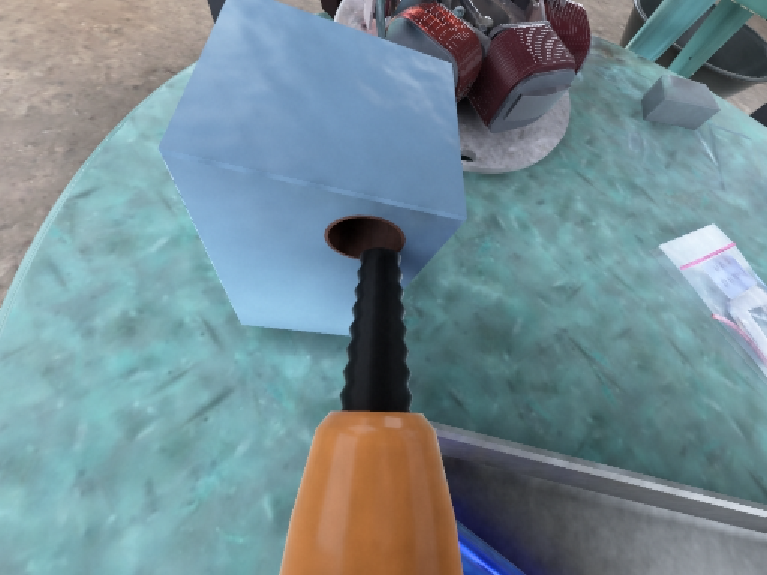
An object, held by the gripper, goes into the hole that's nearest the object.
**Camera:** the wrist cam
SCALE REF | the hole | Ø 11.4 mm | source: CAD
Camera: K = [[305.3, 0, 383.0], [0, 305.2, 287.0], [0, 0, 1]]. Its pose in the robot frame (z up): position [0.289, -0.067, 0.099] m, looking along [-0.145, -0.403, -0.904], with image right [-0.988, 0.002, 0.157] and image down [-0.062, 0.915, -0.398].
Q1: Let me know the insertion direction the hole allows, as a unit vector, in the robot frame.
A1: [-0.03, -1.00, 0.00]

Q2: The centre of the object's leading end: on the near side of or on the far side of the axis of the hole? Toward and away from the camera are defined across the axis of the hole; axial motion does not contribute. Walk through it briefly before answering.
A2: Leading end at x=380, y=255, hole at x=365, y=240
Gap along the axis ≈ 1.1 mm
Pushed straight in, it lands at x=380, y=249
Its miss has a component of 8.3 px to the far side
Scale that way ≈ 3.35 px/mm
Offset = 8.3 / 3.35 = 2.5 mm
Answer: far side

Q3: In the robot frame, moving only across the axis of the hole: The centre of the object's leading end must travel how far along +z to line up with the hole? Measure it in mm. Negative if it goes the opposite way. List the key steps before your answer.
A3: Move right ≈ -2.5 mm, along [-0.99, 0.03, 0.10]
Move to the far side ≈ -2.5 mm, along [-0.10, 0.00, -1.00]
z: -2.5 × 0.1 + -2.5 × -1.0 = 2.2 mm
Answer: 2.2

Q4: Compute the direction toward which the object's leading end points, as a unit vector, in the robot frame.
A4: [-0.02, -1.00, 0.01]

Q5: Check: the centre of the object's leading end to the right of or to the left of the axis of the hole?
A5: right

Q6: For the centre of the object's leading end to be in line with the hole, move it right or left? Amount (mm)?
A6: left, 2.5 mm

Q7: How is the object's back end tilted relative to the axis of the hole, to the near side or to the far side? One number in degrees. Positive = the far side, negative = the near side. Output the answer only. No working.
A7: 1

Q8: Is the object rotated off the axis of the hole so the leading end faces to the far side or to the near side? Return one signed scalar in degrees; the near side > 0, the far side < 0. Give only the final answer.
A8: 1

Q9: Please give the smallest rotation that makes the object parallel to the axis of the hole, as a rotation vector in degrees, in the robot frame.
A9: [1, 0, -1]
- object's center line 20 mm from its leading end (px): x=376, y=384
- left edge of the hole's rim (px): x=327, y=237
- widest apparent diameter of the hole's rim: 75 px
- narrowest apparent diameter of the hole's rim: 41 px
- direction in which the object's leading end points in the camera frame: [0.02, -0.92, 0.39]
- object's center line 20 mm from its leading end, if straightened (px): x=374, y=384
